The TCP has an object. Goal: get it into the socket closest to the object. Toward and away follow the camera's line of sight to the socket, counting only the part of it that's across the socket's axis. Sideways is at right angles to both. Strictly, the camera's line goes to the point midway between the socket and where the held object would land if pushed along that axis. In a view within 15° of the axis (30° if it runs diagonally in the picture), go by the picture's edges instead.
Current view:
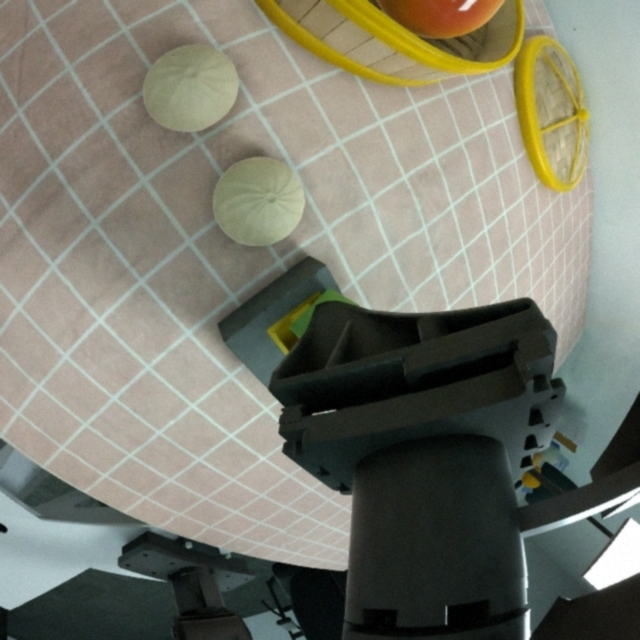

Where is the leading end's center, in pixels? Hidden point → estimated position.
(324, 323)
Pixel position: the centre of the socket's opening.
(308, 332)
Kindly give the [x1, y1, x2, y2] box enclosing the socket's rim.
[272, 296, 340, 365]
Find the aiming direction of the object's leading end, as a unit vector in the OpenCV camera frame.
[-0.43, -0.38, 0.82]
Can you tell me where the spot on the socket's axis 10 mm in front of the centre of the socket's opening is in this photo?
(314, 339)
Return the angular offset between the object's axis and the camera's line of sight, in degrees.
36
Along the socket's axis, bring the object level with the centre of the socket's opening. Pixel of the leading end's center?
(319, 319)
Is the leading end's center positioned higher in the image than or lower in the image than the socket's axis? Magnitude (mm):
11.2 mm higher
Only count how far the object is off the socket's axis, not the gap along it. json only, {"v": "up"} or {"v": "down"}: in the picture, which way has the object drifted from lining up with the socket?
{"v": "up"}
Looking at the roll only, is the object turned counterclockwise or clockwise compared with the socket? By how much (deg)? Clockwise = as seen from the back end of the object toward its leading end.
8 degrees counterclockwise
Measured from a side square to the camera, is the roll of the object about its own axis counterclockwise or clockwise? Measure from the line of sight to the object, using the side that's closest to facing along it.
Clockwise
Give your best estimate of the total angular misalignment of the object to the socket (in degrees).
1
